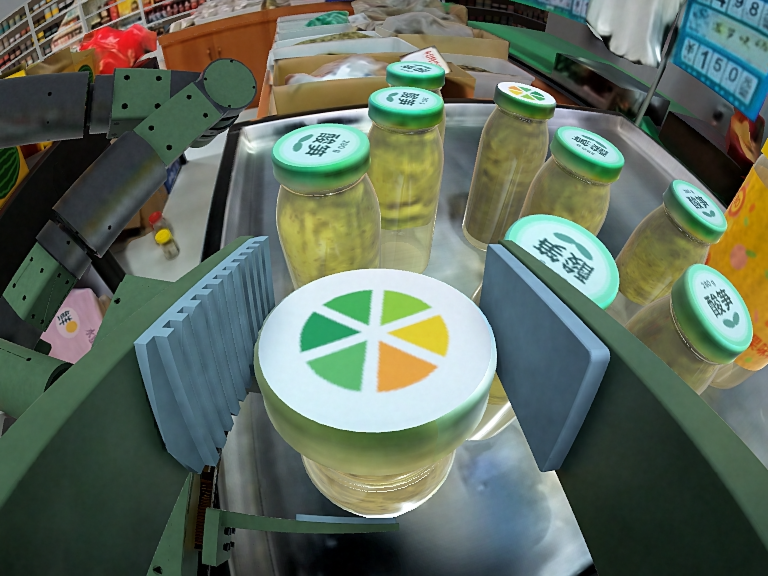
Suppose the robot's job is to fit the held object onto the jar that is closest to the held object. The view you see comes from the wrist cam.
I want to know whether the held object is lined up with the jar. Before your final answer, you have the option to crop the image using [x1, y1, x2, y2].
[110, 190, 490, 570]
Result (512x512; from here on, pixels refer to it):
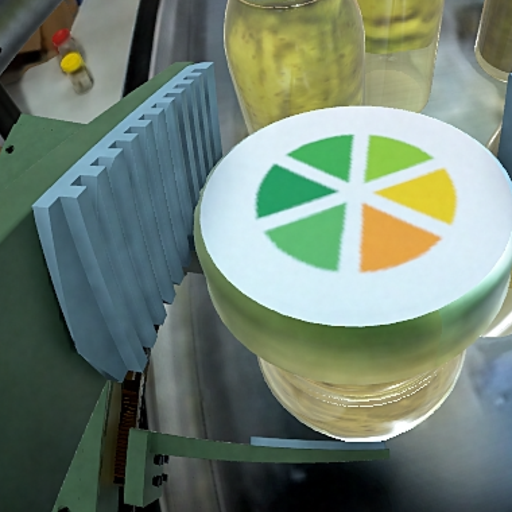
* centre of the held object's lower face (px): (357, 245)

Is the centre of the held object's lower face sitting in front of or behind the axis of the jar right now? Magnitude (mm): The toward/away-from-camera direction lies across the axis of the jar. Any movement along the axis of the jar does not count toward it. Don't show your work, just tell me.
behind, 0.9 mm

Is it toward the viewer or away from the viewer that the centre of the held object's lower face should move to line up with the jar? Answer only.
toward
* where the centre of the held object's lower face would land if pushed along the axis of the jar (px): (358, 277)
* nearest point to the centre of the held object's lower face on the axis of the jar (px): (357, 250)
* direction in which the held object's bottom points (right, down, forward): [0.00, 0.82, 0.58]
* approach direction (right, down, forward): [-0.01, 0.62, 0.78]
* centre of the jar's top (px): (358, 281)
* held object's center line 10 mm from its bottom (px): (356, 203)

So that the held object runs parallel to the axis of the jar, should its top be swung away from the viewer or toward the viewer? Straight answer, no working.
toward
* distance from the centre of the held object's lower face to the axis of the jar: 0.9 mm
